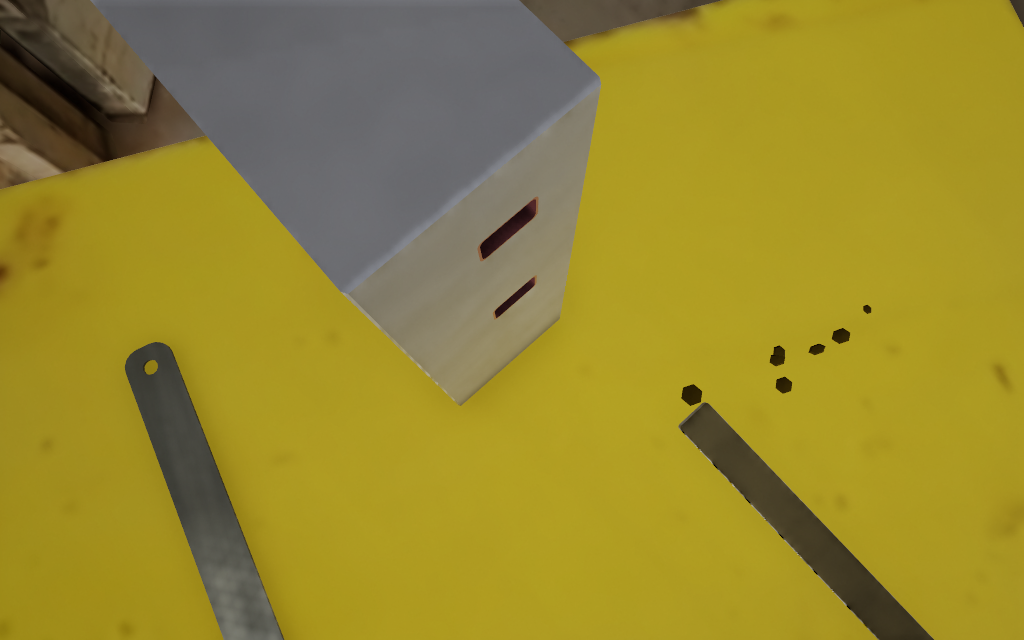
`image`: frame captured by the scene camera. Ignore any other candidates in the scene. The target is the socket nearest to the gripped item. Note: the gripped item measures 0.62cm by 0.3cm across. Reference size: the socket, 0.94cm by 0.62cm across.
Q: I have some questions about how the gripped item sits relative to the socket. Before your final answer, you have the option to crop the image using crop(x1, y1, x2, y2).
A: crop(290, 100, 830, 640)
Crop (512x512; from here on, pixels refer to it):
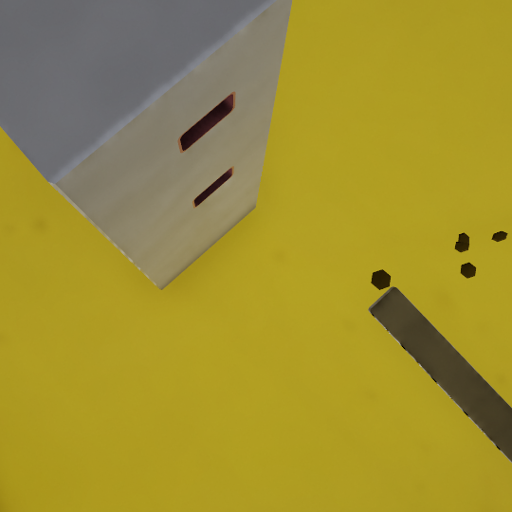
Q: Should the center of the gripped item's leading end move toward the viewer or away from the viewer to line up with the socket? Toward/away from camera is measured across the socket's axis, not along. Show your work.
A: Leading end at (381, 297), socket at (213, 187)
Gap along the axis ≈ 34.8 mm
Pushed straight in, it lands at (244, 154)
Its miss has a component of 2.3 px toward the viewer
Scale that way ≈ 1.15 px/mm
Offset = 2.3 / 1.15 = 2.0 mm
=> Away
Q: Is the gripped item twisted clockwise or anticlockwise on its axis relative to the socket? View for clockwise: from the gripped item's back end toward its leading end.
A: Anticlockwise
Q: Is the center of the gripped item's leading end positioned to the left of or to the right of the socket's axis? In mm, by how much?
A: Right, 8.4 mm
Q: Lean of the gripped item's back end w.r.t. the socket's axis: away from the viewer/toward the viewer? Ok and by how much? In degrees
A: Away, 5°
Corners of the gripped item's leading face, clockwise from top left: (366, 309), (392, 285), (396, 286), (369, 310)
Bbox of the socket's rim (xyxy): [193, 166, 232, 207]
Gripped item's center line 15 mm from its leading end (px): (443, 363)
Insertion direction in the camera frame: [-0.66, -0.72, 0.19]
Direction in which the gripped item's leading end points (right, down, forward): [-0.68, -0.73, 0.11]
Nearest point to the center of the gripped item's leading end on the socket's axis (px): (344, 329)
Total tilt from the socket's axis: 5°
